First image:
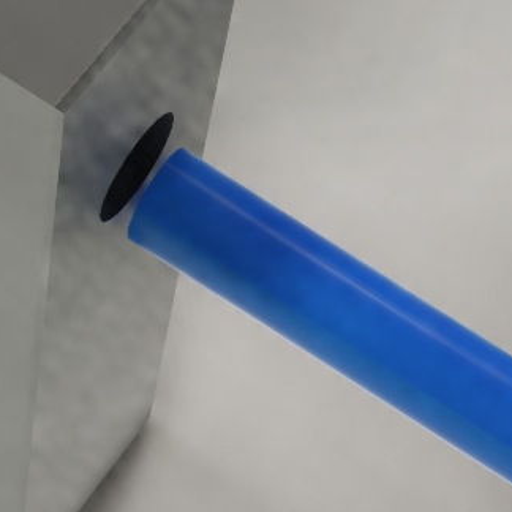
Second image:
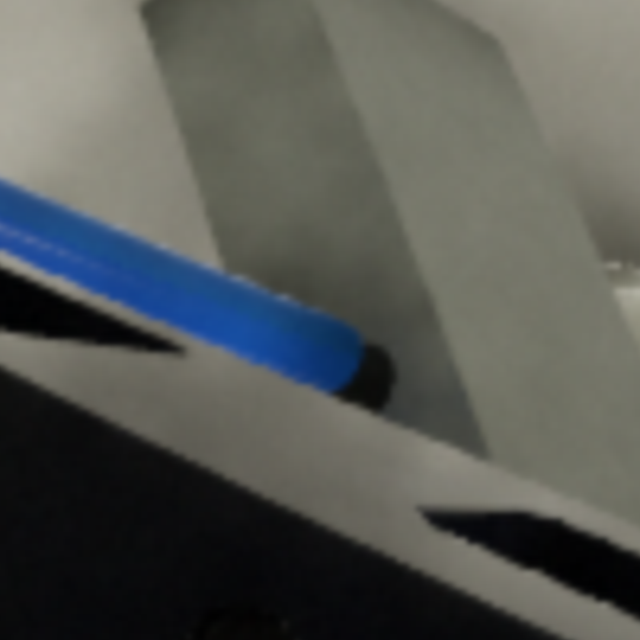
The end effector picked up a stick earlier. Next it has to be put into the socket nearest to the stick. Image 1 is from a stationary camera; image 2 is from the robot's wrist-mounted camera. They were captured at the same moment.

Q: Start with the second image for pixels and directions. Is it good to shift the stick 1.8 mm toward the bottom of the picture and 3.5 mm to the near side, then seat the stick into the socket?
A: Yes. It's already straight, so go ahead.
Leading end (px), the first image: (154, 192)
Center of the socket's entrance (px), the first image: (137, 167)
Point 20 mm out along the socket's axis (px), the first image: (364, 312)
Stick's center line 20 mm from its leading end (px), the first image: (376, 336)
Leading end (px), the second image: (332, 357)
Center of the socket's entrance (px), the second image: (357, 385)
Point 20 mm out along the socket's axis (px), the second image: (239, 340)
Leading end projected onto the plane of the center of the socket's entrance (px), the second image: (339, 360)
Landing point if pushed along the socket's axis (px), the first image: (140, 183)
